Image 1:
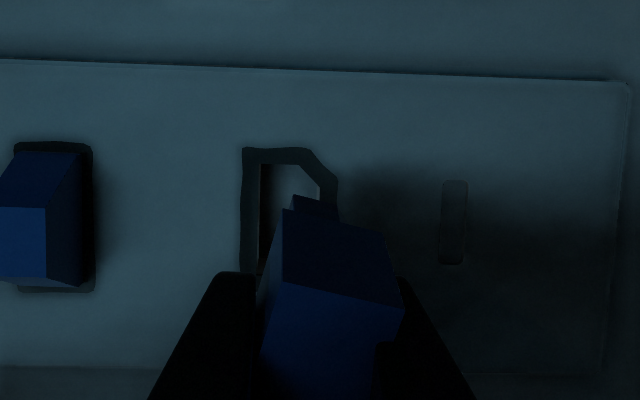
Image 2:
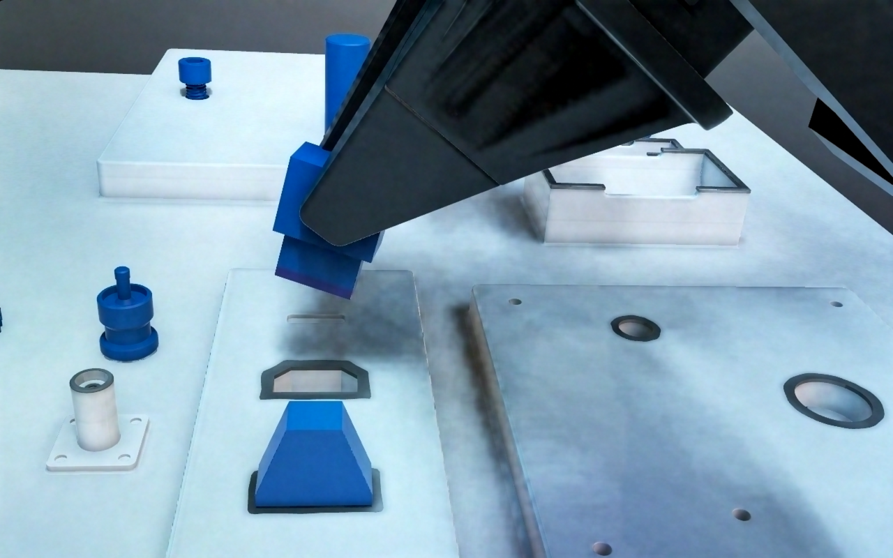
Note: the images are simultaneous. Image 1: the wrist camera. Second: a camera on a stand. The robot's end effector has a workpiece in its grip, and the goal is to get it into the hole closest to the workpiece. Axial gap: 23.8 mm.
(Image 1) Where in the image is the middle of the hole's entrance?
(288, 221)
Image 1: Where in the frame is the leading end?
(305, 258)
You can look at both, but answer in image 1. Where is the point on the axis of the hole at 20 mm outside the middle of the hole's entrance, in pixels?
(288, 250)
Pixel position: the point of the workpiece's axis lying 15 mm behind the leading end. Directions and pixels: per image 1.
(308, 321)
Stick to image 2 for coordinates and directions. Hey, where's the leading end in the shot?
(316, 280)
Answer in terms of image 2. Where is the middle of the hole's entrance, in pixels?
(316, 379)
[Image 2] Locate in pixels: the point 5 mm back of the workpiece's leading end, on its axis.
(322, 259)
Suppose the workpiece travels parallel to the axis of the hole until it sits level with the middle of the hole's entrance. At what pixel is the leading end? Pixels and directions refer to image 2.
(316, 373)
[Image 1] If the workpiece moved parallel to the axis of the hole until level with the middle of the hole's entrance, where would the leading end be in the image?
(301, 221)
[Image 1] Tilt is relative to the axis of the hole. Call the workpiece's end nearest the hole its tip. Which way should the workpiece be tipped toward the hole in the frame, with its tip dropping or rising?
dropping
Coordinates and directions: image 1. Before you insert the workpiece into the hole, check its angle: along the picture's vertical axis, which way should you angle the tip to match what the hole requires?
Down
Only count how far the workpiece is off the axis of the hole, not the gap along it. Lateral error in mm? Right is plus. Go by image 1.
2 mm
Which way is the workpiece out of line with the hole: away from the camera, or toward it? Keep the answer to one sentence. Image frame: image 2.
It is out of line away from the camera.
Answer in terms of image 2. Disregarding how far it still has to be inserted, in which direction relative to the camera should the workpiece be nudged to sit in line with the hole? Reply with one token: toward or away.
toward
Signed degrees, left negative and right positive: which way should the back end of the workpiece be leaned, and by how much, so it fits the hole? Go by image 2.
-13.3°
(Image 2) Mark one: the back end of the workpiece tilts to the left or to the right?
right
